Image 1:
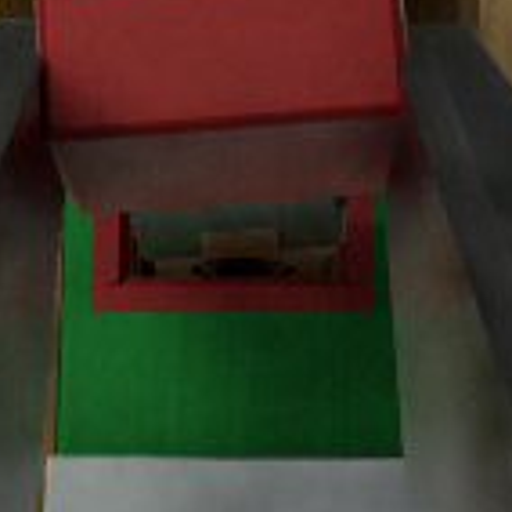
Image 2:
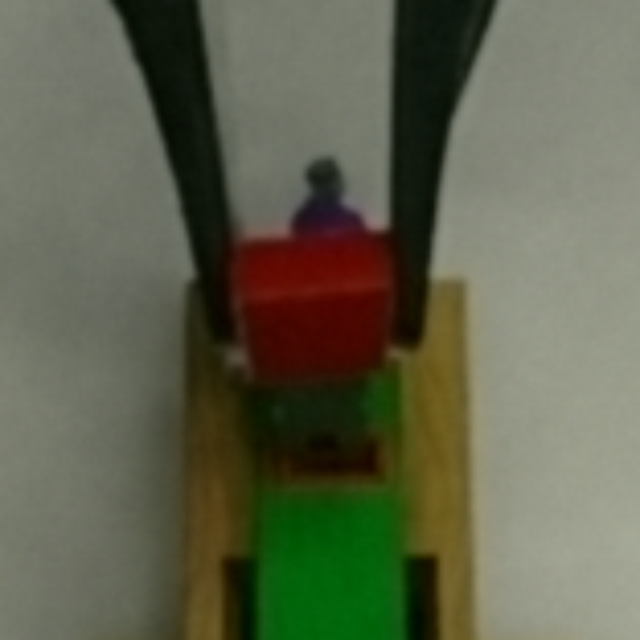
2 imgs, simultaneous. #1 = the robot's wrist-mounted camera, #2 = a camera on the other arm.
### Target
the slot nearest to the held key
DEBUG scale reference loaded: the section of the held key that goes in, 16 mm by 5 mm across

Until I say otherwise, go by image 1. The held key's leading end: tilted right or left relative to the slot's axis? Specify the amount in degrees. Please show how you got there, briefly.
Leading end at (242, 232)
50 mm back along its center line: (222, 54)
If it were straight, that would be at (207, 21)
The difference has a component of 15.0 px right
At about 16.63 px/mm, that's 15.0 / 16.63 = 0.9 mm
Its top leans asin(0.9 / 50) = 1° that way, so its leading end points left
=> left, 1°
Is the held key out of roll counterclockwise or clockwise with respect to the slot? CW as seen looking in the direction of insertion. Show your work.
Across its leading end, its midline runs from (153, 239) to (331, 225)
Matched to the slot, that would run from (152, 232) to (331, 233)
So it's rolled about 5° counterclockwise
=> counterclockwise
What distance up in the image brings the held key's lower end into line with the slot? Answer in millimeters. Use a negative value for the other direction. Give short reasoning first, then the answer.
Leading end at (242, 232), slot at (232, 239)
Gap along the axis ≈ 2.2 mm
Pushed straight in, it lands at (243, 239)
Its miss has a component of 0.7 px down in the image
Scale that way ≈ 12.04 px/mm
Offset = 0.7 / 12.04 = 0.1 mm
=> 0.1
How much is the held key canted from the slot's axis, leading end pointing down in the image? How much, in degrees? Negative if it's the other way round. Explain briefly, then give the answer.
Leading end at (242, 232)
50 mm back along its center line: (222, 54)
If it were straight, that would be at (207, 21)
The difference has a component of 33.6 px down in the image
At about 15.81 px/mm, that's 33.6 / 15.81 = 2.1 mm
Its top leans asin(2.1 / 50) = 2° that way, so its leading end points up in the image
=> -2
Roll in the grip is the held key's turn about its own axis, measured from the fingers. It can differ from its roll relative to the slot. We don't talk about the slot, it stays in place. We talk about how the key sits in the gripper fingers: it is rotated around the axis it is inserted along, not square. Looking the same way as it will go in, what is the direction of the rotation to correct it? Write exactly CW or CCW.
CW
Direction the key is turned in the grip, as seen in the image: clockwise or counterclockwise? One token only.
counterclockwise
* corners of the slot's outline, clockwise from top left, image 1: (126, 200), (339, 199), (340, 278), (124, 279)
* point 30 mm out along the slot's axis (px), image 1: (212, 129)
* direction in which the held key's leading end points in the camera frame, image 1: [0.05, 0.31, 0.95]
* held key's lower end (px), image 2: (323, 452)
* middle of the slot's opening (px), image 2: (328, 458)
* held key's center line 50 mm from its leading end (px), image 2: (311, 272)
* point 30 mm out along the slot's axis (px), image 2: (326, 373)
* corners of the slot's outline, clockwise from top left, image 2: (282, 442), (374, 441), (375, 474), (282, 475)
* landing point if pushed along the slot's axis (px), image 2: (324, 458)
